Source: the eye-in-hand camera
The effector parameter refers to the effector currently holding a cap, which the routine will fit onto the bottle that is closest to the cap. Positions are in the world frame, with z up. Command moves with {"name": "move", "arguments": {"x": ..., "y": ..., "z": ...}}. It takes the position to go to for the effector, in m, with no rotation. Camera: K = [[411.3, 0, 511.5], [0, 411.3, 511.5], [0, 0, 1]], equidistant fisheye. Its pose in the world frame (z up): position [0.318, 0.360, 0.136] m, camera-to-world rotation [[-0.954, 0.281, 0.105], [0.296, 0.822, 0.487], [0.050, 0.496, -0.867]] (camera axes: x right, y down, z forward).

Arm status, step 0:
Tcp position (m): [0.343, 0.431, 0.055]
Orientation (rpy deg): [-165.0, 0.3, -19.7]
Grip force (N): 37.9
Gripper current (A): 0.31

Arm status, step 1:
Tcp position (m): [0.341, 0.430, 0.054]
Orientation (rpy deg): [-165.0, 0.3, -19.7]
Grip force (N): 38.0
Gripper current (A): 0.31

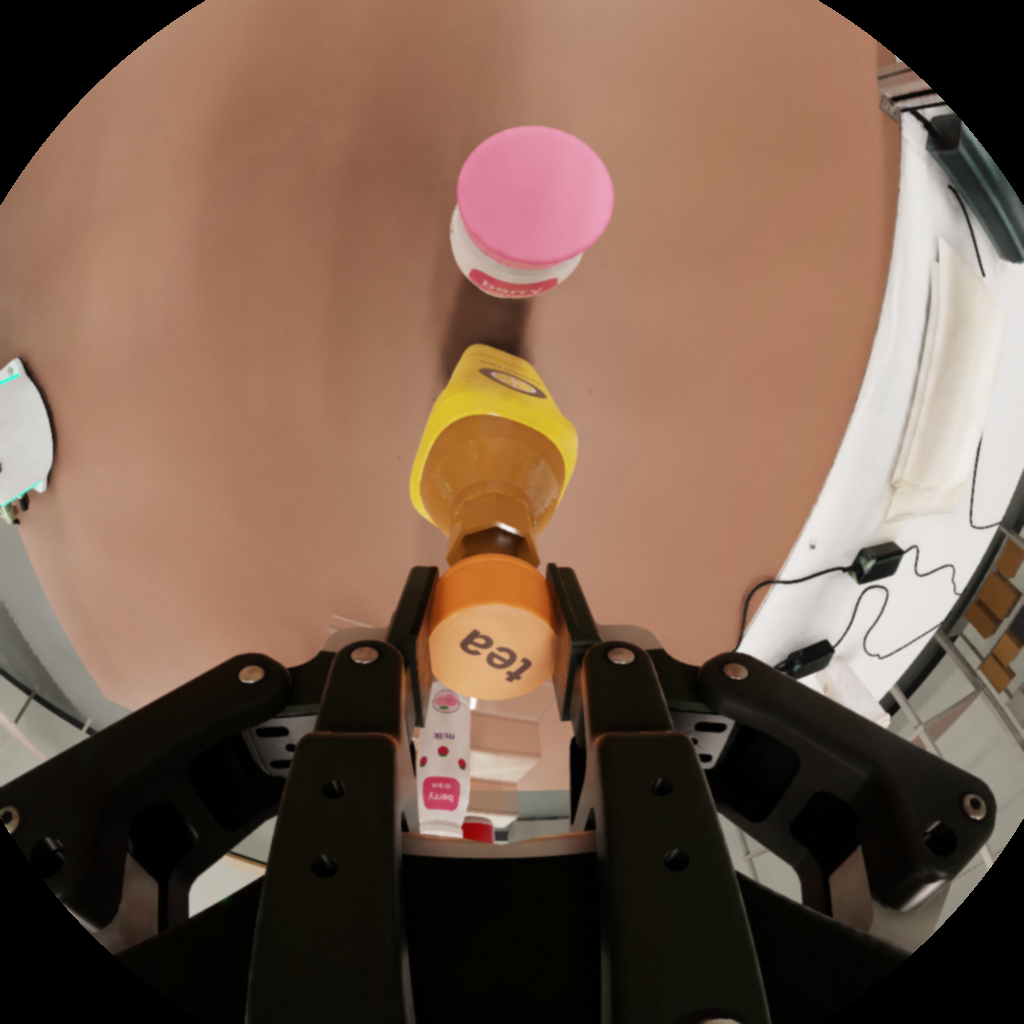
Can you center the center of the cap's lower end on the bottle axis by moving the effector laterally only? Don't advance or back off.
{"name": "move", "arguments": {"x": 0.339, "y": 0.425, "z": 0.054}}
